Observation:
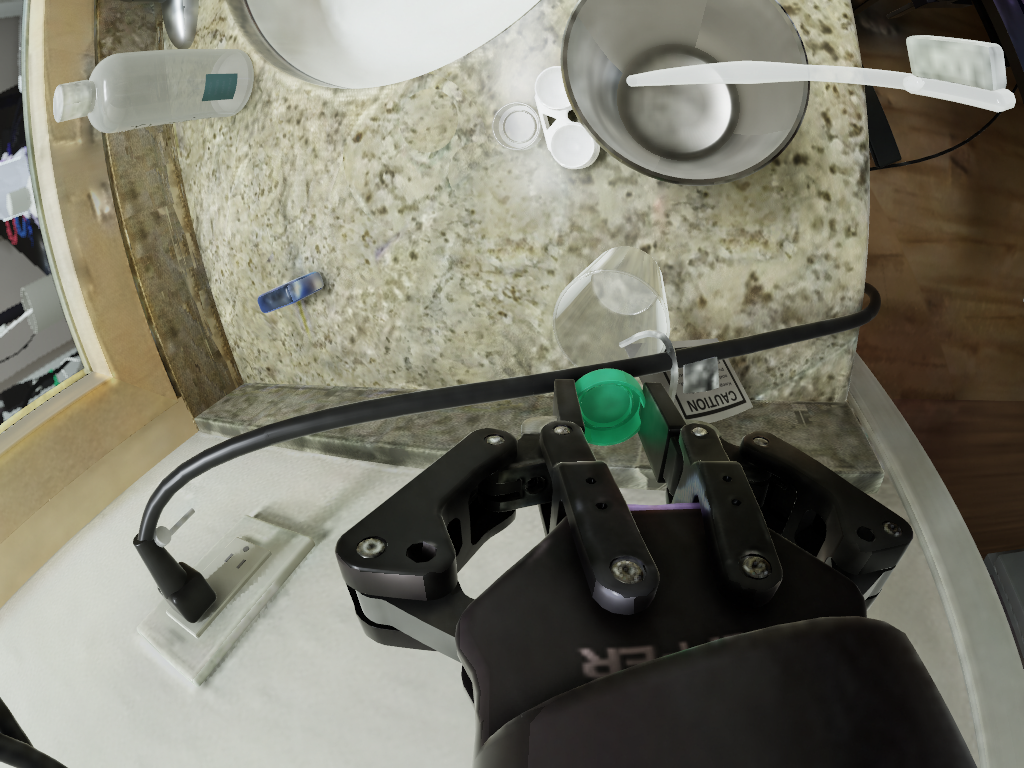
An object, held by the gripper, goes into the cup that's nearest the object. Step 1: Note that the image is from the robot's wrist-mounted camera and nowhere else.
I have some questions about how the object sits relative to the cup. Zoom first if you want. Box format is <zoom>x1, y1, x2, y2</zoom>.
<zoom>480, 230, 750, 500</zoom>
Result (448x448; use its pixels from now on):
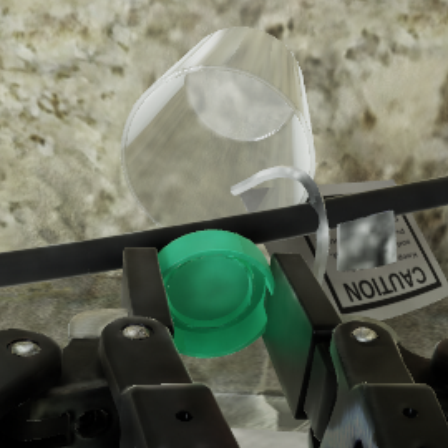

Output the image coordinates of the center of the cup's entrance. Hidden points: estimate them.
[216, 161]

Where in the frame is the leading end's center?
[207, 283]

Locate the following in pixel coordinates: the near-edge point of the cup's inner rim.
[241, 74]

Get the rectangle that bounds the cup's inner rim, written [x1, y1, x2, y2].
[125, 70, 309, 245]

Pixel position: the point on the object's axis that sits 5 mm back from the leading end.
[210, 295]

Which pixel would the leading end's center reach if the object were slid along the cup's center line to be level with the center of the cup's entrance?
[226, 219]

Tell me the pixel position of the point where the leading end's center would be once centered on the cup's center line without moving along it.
[195, 218]

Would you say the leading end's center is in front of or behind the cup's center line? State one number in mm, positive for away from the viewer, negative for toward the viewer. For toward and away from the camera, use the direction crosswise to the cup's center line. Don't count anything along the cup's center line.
15.3

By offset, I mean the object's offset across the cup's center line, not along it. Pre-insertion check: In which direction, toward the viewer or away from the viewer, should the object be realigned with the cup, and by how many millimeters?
Toward the viewer, 15.3 mm

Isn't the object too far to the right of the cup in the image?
Yes

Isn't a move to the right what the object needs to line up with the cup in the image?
No

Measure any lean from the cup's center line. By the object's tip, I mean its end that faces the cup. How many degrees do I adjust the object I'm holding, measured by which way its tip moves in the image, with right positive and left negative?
16°
